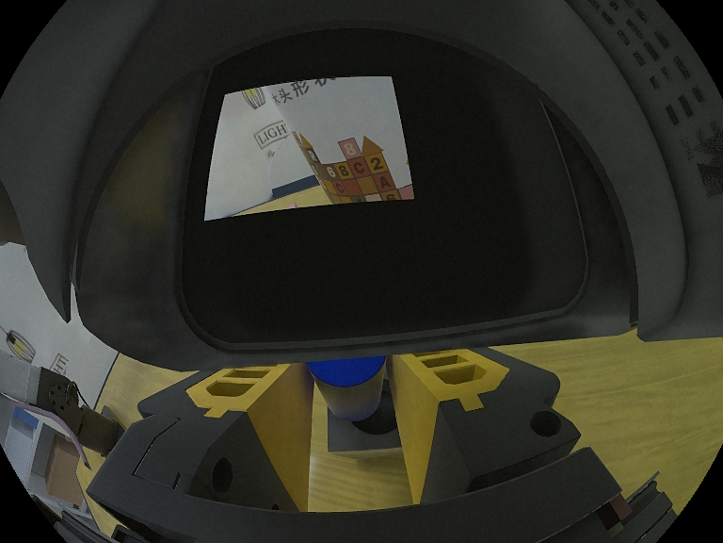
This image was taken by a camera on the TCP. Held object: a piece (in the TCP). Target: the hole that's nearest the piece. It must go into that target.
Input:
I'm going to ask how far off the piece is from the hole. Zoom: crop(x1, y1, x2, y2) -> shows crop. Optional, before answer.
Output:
crop(270, 300, 450, 480)
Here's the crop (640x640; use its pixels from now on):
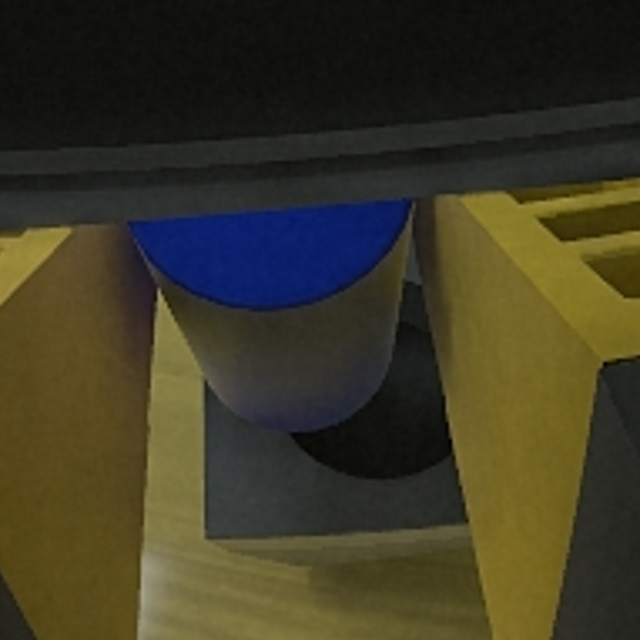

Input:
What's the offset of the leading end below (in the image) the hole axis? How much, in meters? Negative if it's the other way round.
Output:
-0.0052

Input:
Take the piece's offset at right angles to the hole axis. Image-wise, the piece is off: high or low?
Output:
High

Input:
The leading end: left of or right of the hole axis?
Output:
Left
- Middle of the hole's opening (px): (380, 376)
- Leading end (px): (295, 340)
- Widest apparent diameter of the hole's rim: 217 px
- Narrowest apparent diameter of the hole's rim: 201 px
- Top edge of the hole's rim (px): (377, 277)
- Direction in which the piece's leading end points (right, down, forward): [0.02, 0.67, 0.74]

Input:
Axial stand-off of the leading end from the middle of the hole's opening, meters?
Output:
Can't tell exactly from nearly end-on: probably 0.0000 to 0.0080 m. A side view would help.
